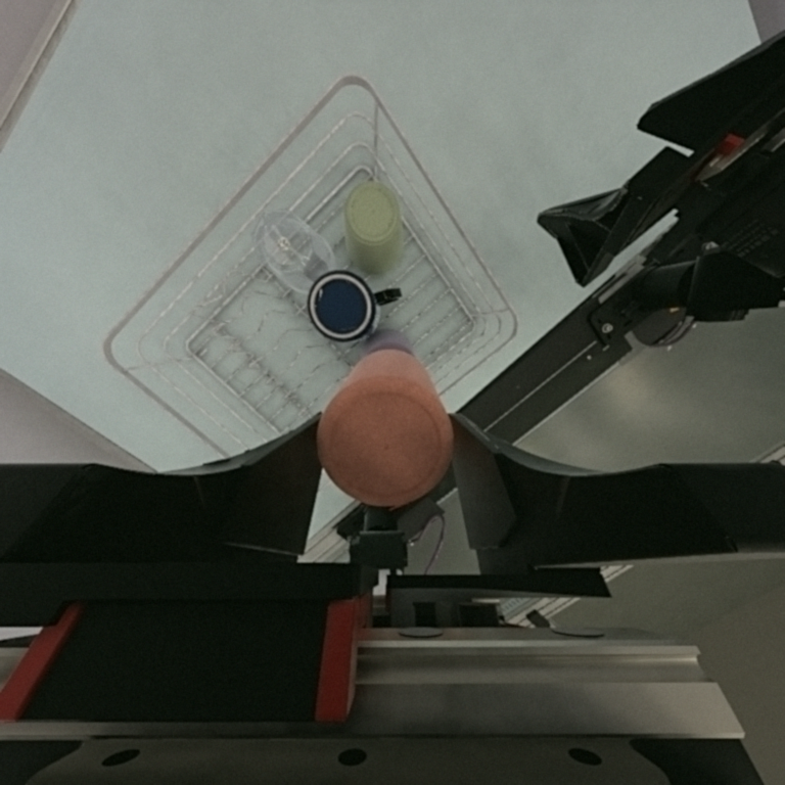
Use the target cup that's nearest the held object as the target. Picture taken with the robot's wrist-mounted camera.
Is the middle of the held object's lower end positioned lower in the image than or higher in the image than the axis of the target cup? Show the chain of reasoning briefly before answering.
Leading end at (389, 393), target cup at (390, 371)
Gap along the axis ≈ 23.9 mm
Pushed straight on, it lands at (388, 387)
Its miss has a component of 15.6 px toward the bottom of the picture
Scale that way ≈ 0.89 px/mm
Offset = 15.6 / 0.89 = 17.5 mm
Final answer: lower
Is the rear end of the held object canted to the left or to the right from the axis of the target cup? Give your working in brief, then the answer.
Leading end at (389, 393)
50 mm back along its center line: (388, 405)
If it were straight, that would be at (391, 410)
The difference has a component of 3.3 px to the left
At about 1.24 px/mm, that's 3.3 / 1.24 = 2.7 mm
Its rear end leans asin(2.7 / 50) = 3° that way, so its leading end points to the right
Final answer: left
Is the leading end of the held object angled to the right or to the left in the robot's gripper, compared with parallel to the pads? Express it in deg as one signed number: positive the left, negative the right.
0
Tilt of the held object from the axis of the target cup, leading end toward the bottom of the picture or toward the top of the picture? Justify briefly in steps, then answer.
Leading end at (389, 393)
50 mm back along its center line: (388, 405)
If it were straight, that would be at (391, 410)
The difference has a component of 5.3 px toward the top of the picture
At about 1.17 px/mm, that's 5.3 / 1.17 = 4.5 mm
Its rear end leans asin(4.5 / 50) = 5° that way, so its leading end points toward the bottom of the picture
Final answer: down
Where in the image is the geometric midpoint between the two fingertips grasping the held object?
(386, 408)
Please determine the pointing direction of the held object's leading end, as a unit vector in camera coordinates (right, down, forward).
[0.01, -0.19, 0.98]
